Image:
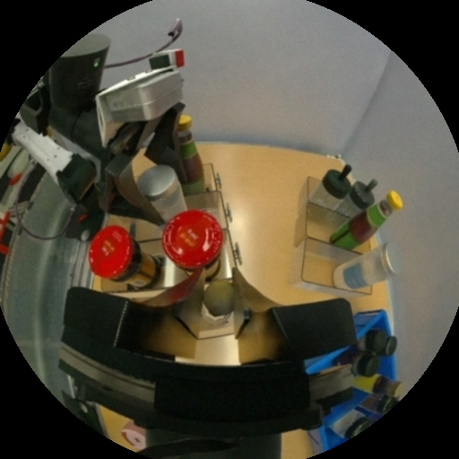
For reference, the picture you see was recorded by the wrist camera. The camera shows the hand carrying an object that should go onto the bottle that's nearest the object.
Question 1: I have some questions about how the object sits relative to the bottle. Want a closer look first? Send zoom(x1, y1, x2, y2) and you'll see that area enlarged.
zoom(160, 240, 260, 340)
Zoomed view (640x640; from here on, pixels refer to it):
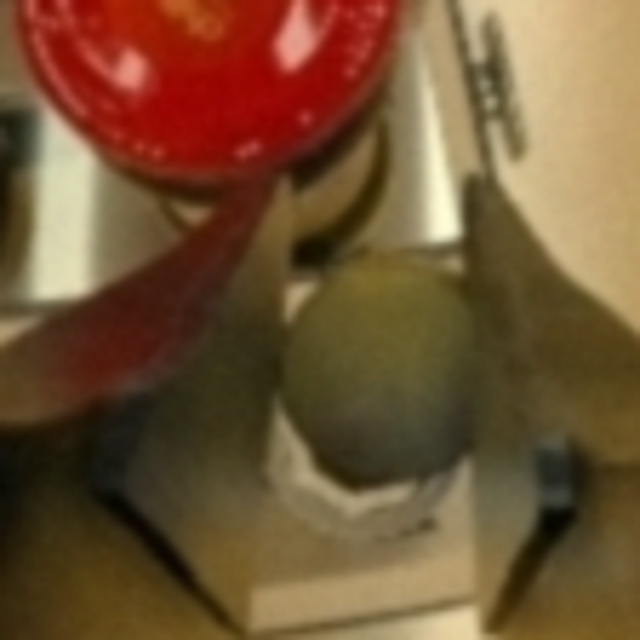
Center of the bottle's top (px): (360, 439)
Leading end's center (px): (394, 349)
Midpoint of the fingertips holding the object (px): (394, 170)
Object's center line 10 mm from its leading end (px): (392, 363)
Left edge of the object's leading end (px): (293, 346)
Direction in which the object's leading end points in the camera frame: [-0.02, 0.21, 0.98]
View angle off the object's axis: 10.3 deg
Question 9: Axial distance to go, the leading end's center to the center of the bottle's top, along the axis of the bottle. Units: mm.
Can't tell exactly from nearly end-on: roughly 0 to 10 mm. A look from the side would settle it.
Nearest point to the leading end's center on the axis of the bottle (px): (359, 439)
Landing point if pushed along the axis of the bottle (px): (393, 353)
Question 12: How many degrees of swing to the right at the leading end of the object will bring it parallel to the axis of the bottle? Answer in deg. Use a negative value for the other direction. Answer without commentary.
-2.2
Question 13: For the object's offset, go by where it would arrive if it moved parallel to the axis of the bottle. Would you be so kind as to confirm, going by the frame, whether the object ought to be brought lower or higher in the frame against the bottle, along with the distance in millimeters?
Lower, 12.3 mm
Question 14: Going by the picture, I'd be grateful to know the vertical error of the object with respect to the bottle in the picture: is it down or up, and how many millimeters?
Up, 12.3 mm
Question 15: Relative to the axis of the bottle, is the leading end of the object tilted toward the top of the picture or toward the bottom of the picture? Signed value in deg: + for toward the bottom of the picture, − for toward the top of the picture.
-14.2
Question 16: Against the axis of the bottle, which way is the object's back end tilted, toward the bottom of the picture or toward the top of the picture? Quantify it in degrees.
Down, 14.2 deg
